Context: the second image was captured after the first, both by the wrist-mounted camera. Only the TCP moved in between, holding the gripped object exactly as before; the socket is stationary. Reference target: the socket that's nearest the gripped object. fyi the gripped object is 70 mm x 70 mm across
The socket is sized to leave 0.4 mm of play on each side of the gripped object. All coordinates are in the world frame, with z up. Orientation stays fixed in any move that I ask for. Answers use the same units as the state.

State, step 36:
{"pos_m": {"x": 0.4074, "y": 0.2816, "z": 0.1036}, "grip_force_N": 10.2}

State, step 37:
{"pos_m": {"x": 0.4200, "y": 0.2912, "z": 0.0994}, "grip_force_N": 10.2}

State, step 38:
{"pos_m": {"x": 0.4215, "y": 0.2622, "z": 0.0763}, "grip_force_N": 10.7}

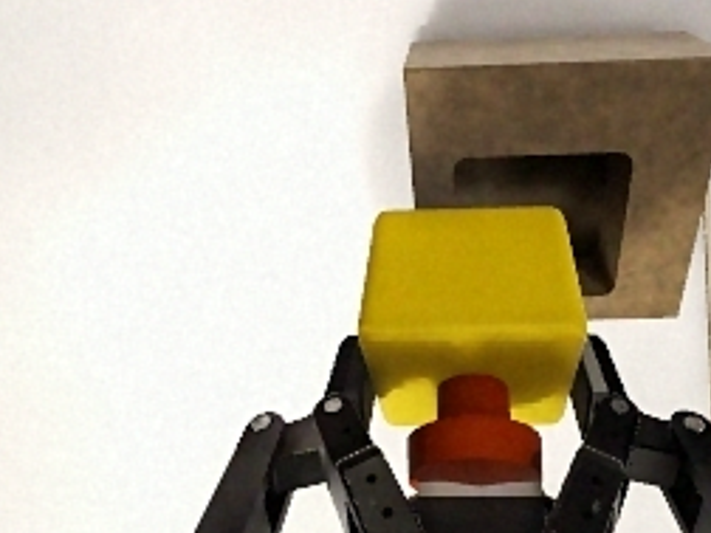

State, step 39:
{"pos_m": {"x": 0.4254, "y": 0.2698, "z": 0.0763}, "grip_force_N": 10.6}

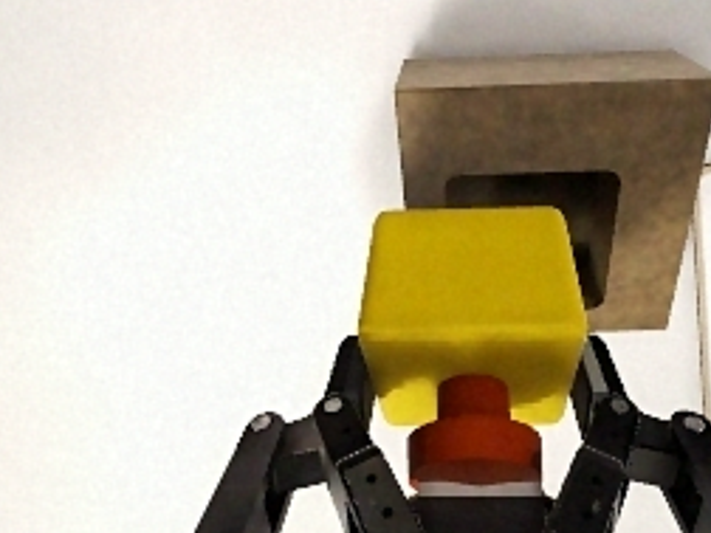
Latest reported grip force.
10.6 N
